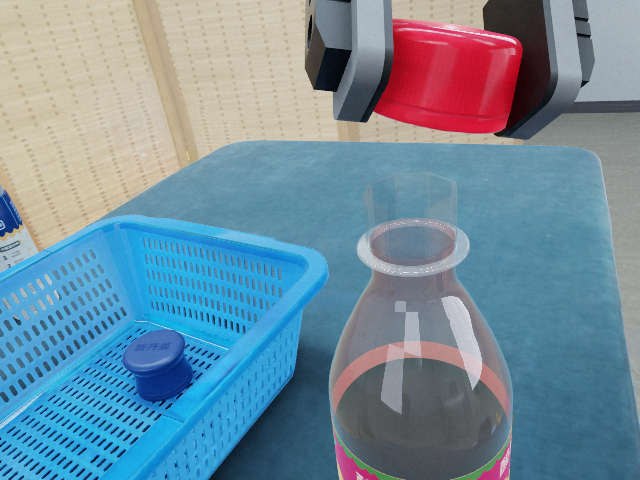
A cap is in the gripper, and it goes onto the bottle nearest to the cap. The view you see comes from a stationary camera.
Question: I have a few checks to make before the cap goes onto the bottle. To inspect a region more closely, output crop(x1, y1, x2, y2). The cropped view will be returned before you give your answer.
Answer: crop(220, 0, 580, 360)
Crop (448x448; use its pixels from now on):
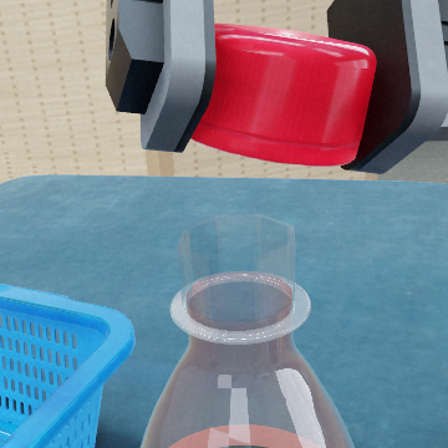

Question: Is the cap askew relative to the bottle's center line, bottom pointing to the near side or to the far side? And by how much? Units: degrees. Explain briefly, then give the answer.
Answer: If it were straight, the cap would be seen about 75° from end-on
It's seen about 79° from end-on
Its upper end leans 79 - 75 = 4° to the far side, so its bottom points to the near side
Answer: 4° to the near side

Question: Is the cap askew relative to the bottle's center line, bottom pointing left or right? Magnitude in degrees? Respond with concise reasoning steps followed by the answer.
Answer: Bottom at (263, 141)
10 mm back along its center line: (277, 83)
If it were straight, that would be at (263, 83)
The difference has a component of 14.8 px right
At about 6.01 px/mm, that's 14.8 / 6.01 = 2.5 mm
Its upper end leans asin(2.5 / 10) = 14° that way, so its bottom points left
Answer: 14° left

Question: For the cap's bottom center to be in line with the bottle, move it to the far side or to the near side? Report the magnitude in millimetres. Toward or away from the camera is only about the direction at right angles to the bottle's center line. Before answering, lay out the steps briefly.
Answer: Bottom at (263, 141), bottle at (236, 236)
Gap along the axis ≈ 23.5 mm
Pushed straight on, it lands at (265, 259)
Its miss has a component of 24.0 px to the near side
Scale that way ≈ 2.02 px/mm
Offset = 24.0 / 2.02 = 11.9 mm
Answer: 11.9 mm to the far side
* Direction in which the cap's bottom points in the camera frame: [-0.13, 0.88, 0.46]
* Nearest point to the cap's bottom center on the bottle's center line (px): (232, 127)
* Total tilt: 15°
